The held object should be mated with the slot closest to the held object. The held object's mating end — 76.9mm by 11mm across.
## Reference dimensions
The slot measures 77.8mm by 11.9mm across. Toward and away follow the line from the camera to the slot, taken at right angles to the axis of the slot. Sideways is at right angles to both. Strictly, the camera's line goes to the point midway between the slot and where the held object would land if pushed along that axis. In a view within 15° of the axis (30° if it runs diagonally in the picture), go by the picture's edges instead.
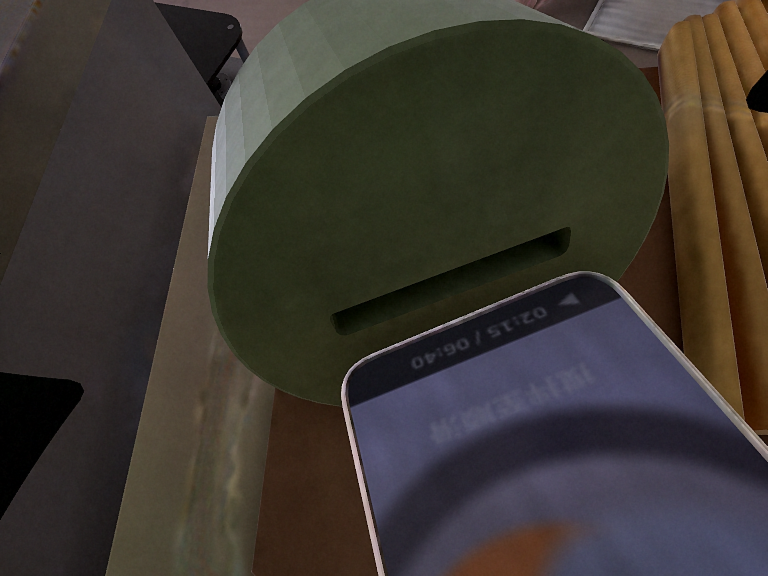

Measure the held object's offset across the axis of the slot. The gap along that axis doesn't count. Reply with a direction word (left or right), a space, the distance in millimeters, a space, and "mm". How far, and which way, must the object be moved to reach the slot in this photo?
right 2 mm
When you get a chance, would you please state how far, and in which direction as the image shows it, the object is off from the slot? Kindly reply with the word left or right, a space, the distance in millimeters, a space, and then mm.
left 2 mm
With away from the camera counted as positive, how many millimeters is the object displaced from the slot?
-2 mm
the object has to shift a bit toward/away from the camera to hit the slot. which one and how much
away, 2 mm
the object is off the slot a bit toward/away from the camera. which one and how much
toward, 2 mm
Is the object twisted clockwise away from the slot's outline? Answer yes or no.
No
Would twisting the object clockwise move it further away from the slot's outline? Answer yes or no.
No
